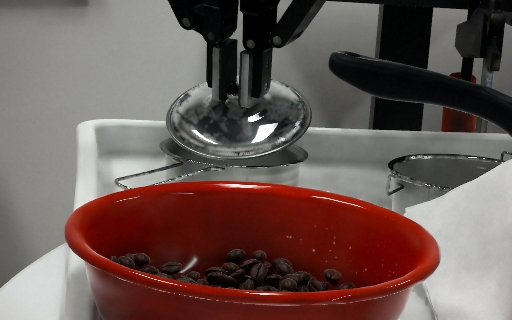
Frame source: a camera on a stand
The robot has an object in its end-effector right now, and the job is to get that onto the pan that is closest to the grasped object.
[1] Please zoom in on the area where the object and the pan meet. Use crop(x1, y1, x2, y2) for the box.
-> crop(60, 0, 360, 300)
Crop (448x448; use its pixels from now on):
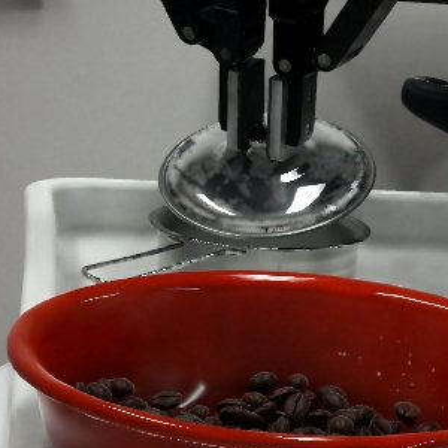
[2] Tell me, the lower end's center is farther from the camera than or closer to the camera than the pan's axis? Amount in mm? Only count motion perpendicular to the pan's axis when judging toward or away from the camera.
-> Hard to tell from this view: somewhere between 14.0 mm closer and 1.0 mm closer. A closer look or another angle would help.
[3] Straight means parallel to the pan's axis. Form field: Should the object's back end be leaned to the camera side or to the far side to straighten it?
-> The back end should be leaned 24° to the far side.
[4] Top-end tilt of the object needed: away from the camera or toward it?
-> The top end needs tilting 24° away from the camera.
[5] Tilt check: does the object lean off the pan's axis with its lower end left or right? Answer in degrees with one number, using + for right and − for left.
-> 6
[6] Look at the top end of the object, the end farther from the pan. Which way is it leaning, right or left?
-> Left
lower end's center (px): (267, 176)
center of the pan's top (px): (259, 222)
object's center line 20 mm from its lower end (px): (264, 138)
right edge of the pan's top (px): (371, 229)
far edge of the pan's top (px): (261, 199)
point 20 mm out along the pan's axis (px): (262, 178)
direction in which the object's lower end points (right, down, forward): [0.05, 0.80, 0.60]
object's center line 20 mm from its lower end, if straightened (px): (270, 131)
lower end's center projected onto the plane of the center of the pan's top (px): (263, 224)
